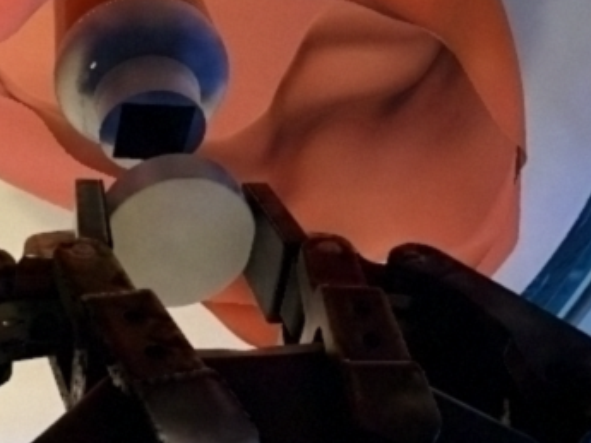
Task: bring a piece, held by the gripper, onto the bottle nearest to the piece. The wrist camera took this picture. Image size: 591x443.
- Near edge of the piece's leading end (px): x=157, y=156
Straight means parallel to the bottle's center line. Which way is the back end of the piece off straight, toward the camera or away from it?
Toward the camera, by 17.7°.
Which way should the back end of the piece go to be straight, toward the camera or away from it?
Away from the camera, by 17.7°.
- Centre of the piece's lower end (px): x=171, y=221
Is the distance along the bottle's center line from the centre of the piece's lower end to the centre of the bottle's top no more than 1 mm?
No
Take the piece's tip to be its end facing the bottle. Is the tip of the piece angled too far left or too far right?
Too far left
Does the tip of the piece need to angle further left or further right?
Further right
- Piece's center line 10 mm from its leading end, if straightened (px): x=177, y=251
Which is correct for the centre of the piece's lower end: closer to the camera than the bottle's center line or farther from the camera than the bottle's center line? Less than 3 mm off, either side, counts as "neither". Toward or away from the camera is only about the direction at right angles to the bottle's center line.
Farther
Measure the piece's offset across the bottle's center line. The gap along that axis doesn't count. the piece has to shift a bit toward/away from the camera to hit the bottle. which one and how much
toward, 6.5 mm
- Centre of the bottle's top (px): x=153, y=133
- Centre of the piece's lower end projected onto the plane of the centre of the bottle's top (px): x=157, y=149
